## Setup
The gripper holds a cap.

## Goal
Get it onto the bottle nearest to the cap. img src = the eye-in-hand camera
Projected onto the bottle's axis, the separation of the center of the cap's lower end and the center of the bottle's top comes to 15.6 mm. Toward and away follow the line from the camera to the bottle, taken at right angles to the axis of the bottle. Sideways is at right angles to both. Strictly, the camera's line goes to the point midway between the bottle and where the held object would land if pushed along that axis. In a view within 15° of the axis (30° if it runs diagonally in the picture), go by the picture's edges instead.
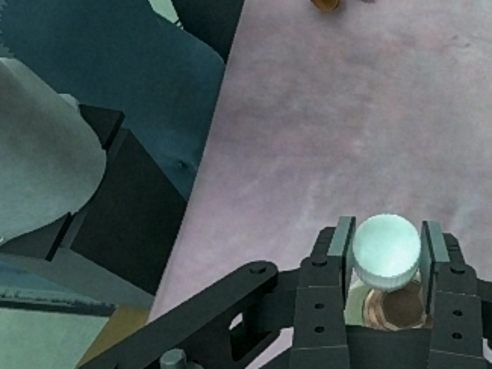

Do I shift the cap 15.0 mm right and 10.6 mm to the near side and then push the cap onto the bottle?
Not yet. Tilt the cap's back end 5° right and 2° to the near side, pivoting on its lower end. Then make that move, and guide it straight on.
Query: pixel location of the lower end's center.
[386, 259]
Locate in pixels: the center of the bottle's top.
[405, 303]
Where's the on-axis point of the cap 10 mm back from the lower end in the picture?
[386, 250]
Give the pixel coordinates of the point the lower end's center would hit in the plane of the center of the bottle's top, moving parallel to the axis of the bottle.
[383, 269]
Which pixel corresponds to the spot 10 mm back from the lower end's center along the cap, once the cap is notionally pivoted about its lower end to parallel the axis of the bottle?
[388, 251]
